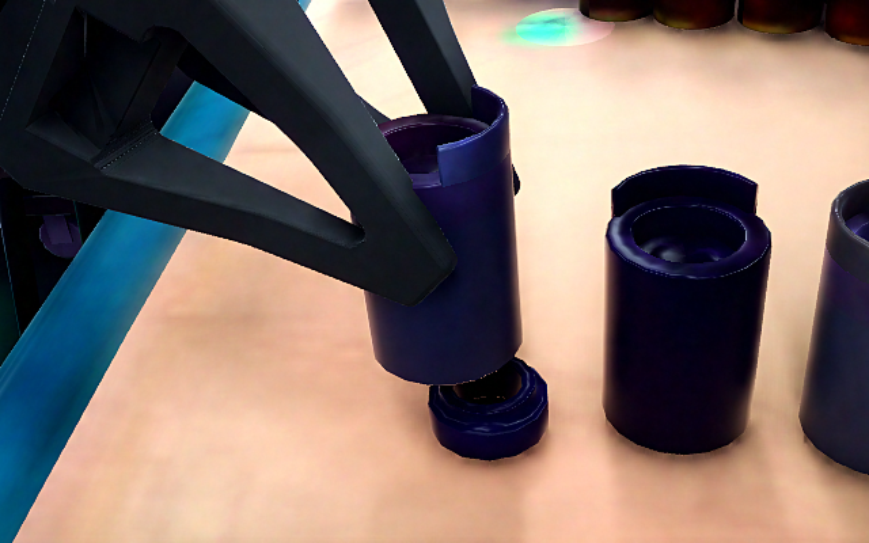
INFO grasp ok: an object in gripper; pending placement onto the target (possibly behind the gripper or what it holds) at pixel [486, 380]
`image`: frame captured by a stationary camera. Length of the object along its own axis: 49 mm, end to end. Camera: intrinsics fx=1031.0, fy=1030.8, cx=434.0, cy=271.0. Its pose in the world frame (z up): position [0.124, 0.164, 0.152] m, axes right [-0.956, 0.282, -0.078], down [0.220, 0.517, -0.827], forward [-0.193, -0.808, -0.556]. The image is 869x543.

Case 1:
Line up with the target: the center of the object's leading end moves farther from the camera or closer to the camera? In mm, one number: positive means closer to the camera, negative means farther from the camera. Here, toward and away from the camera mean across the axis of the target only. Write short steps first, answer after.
Bottom at [447, 339], target at [486, 380]
Gap along the axis ≈ 10.3 mm
Pushed straight on, it lands at [451, 379]
Its miss has a component of 3.8 px farther from the camera
Scale that way ≈ 3.13 px/mm
Offset = 3.8 / 3.13 = 1.2 mm
Answer: 1.2
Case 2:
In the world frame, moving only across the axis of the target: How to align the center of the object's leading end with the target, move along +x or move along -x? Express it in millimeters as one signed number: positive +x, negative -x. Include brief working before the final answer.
Move right ≈ 7.4 mm, along [-0.97, 0.26, 0.00]
Move farther from the camera ≈ -1.2 mm, along [-0.26, -0.97, 0.00]
x: 7.4 × -0.97 + -1.2 × -0.26 = -6.9 mm
Answer: -6.9
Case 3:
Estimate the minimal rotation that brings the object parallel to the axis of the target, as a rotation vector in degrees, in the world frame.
[-2, -1, 0]
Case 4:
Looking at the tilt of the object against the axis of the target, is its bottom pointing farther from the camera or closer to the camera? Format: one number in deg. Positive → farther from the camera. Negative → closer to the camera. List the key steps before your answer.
If it were straight, the object would be seen about 52° from end-on
It's seen about 54° from end-on
Its tail end leans 54 - 52 = 2° farther from the camera, so its bottom points closer to the camera
Answer: -2
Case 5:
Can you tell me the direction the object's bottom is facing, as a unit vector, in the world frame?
[-0.01, 0.03, -1.00]
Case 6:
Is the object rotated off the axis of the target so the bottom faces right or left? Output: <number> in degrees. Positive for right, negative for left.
1
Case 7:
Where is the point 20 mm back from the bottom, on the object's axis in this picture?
[437, 255]
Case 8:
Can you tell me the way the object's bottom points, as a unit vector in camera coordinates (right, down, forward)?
[0.10, 0.84, 0.53]
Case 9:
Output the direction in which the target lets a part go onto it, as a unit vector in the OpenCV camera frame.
[0.08, 0.83, 0.56]
